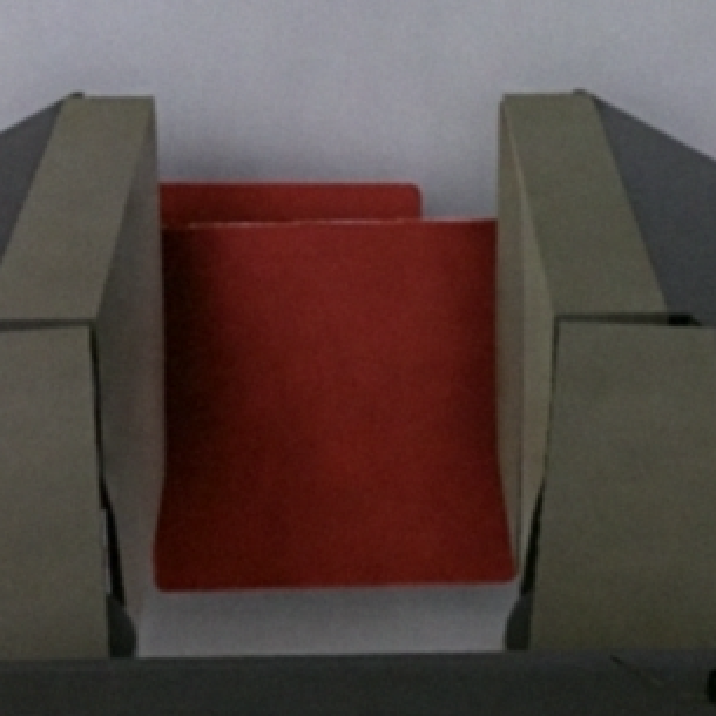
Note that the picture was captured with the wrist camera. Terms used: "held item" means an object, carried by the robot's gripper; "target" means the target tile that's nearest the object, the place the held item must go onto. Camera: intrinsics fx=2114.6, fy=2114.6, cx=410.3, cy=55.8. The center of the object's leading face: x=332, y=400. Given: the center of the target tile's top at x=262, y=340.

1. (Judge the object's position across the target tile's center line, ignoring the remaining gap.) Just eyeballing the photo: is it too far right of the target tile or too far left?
It's too far right.
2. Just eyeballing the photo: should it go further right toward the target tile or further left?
It should go further left.
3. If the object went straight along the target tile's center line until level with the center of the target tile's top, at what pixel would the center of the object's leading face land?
x=332, y=403
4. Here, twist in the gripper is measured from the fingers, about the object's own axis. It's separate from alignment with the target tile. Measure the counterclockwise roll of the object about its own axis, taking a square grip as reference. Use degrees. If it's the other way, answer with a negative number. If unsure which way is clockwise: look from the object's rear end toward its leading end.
+1
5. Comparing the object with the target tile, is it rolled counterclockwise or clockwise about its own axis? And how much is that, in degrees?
Counterclockwise, 2 degrees
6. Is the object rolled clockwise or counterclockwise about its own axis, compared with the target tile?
Counterclockwise
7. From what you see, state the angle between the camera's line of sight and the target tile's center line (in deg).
3 degrees
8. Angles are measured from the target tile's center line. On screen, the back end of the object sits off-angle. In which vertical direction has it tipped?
Down
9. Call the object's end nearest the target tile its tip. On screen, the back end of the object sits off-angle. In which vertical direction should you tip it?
Up
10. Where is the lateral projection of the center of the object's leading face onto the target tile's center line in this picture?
x=255, y=330
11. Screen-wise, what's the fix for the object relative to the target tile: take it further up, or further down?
Take it further up on the screen.
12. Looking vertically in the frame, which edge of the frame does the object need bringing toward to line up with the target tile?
The top edge
